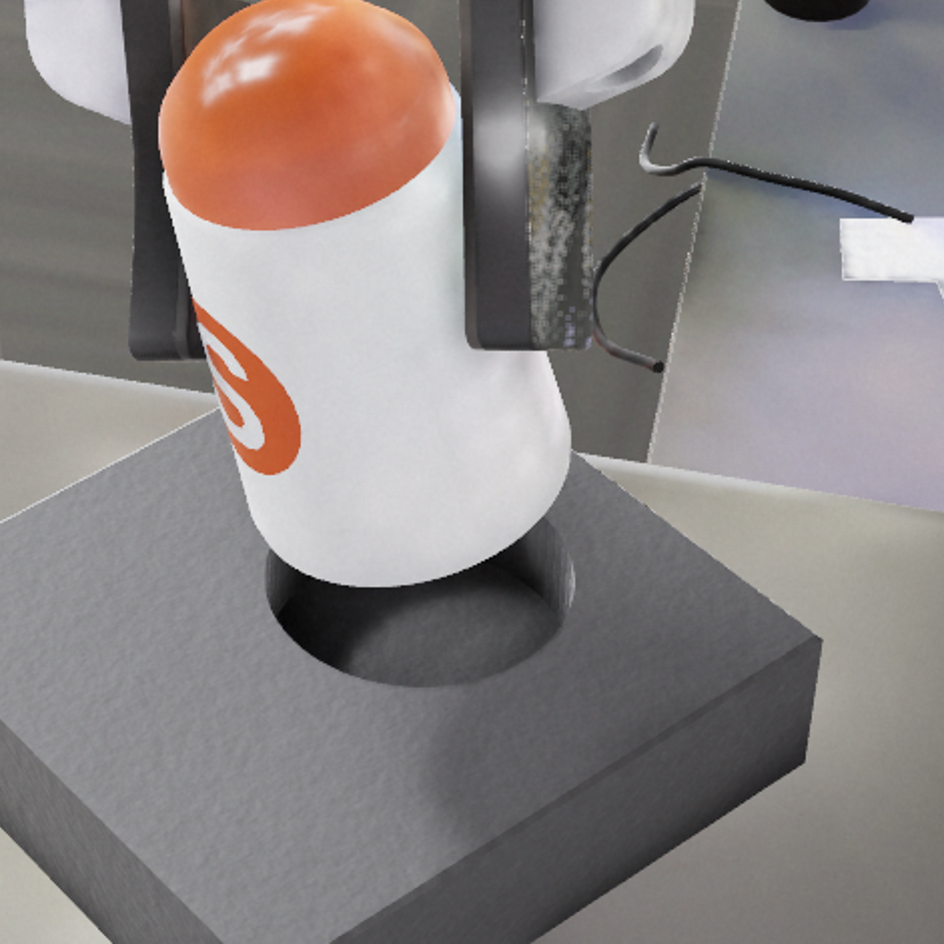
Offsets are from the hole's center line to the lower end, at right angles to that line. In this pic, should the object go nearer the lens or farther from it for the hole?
Farther
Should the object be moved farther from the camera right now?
Yes
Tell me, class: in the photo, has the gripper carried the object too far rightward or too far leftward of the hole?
It has carried it too far leftward.
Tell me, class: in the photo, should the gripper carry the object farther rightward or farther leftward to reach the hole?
It should carry it farther rightward.
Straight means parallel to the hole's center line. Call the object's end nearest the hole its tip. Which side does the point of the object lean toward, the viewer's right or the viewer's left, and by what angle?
The viewer's right, 14°
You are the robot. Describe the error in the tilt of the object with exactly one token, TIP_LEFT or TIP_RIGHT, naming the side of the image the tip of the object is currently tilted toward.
TIP_RIGHT
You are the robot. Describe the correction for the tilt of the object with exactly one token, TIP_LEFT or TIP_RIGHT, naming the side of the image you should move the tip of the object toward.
TIP_LEFT
